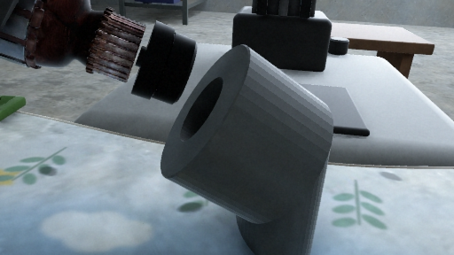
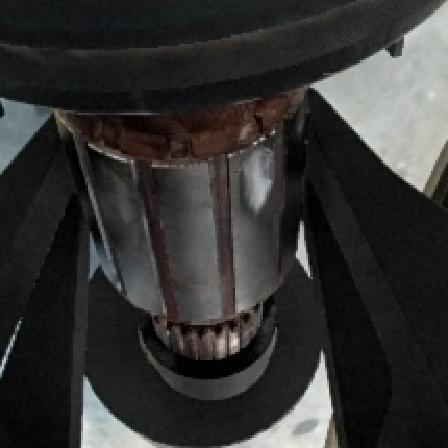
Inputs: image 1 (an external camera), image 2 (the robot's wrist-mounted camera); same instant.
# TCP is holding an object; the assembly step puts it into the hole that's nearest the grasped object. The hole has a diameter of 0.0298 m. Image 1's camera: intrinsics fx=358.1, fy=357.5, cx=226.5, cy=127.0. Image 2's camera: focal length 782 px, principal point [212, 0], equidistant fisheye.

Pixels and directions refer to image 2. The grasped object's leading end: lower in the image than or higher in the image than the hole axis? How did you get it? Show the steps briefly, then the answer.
Leading end at [211, 348], hole at [199, 327]
Gap along the axis ≈ 12.4 mm
Pushed straight in, it lands at [212, 358]
Its miss has a component of 30.6 px down in the image
Scale that way ≈ 3.92 px/mm
Offset = 30.6 / 3.92 = 7.8 mm
Answer: Lower
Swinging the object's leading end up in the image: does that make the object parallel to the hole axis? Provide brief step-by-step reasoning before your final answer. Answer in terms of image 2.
Leading end at [211, 348]
50 mm back along its center line: [198, 235]
If it were straight, that would be at [204, 292]
The difference has a component of 58.9 px up in the image
At about 5.5 px/mm, that's 58.9 / 5.5 = 10.7 mm
Its tail end leans asin(10.7 / 50) = 12° that way, so its leading end points down in the image
Answer: Yes
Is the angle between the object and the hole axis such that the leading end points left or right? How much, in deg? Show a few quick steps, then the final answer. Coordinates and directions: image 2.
Leading end at [211, 348]
50 mm back along its center line: [198, 235]
If it were straight, that would be at [204, 292]
The difference has a component of 6.9 px left
At about 5.87 px/mm, that's 6.9 / 5.87 = 1.2 mm
Its tail end leans asin(1.2 / 50) = 1° that way, so its leading end points right
Answer: 1° right
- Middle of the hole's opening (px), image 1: [200, 108]
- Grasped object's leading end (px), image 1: [185, 73]
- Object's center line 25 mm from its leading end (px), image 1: [122, 49]
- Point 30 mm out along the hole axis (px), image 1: [134, 67]
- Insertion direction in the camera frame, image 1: [0.80, 0.49, 0.35]
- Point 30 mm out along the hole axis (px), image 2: [193, 296]
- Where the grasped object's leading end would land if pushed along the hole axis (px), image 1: [211, 90]
